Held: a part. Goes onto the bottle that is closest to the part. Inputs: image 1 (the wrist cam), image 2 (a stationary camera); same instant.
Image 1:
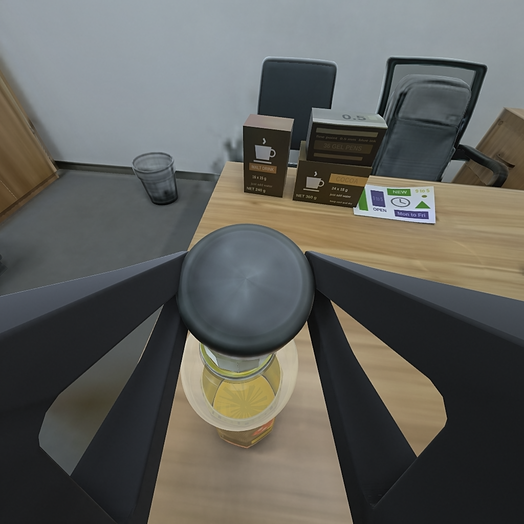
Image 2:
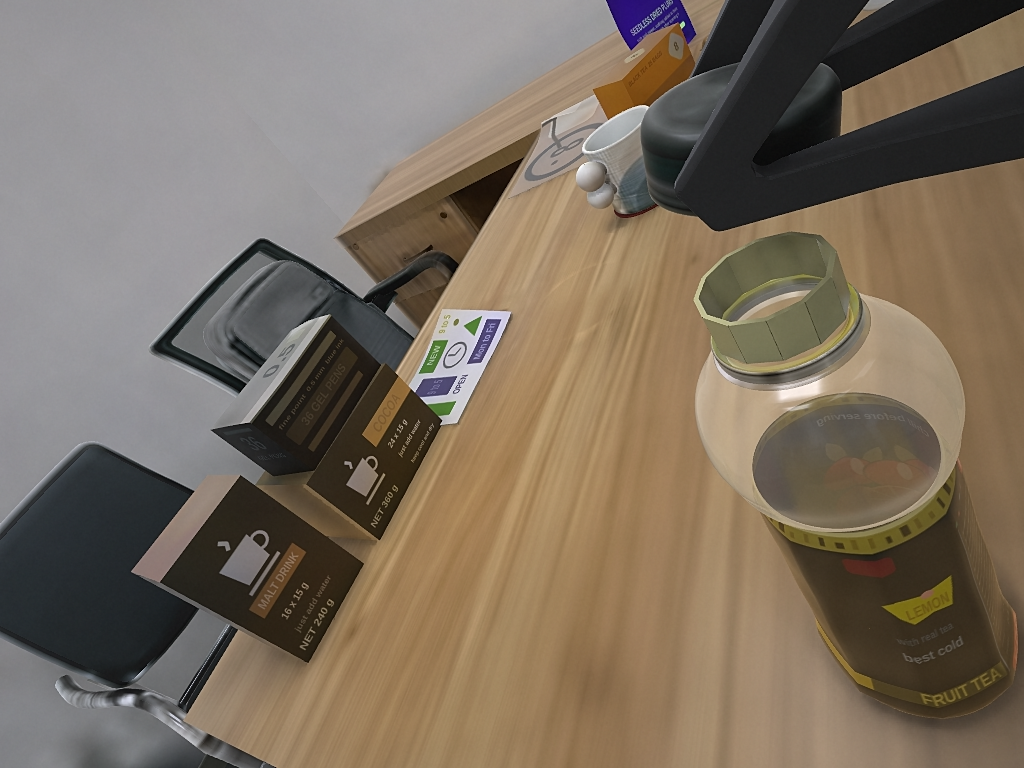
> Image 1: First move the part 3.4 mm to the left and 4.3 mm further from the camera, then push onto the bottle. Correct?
Not yet. Swing the part's tail end 16 degrees further from the camera, pivoting on its bottom. Then make that move, and guide it straight on.
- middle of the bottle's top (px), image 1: (239, 322)
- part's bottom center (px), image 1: (246, 296)
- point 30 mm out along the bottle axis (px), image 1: (236, 284)
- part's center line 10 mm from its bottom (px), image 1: (246, 287)
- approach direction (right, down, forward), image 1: [-0.04, 0.65, 0.76]
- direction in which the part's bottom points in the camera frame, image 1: [-0.05, 0.42, 0.91]
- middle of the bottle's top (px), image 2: (760, 276)
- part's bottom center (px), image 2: (738, 170)
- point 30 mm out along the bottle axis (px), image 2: (719, 181)
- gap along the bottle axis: 28.8 mm
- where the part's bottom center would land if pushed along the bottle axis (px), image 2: (775, 263)
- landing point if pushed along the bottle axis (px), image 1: (247, 330)

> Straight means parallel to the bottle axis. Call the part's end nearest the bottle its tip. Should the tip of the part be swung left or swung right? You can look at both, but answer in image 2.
It should be swung right.

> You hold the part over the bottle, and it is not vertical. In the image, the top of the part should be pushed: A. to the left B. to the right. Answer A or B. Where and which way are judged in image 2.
A

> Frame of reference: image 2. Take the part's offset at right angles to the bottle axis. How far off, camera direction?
3.2 mm too far from the camera.

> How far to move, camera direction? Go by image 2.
3.2 mm toward the camera.
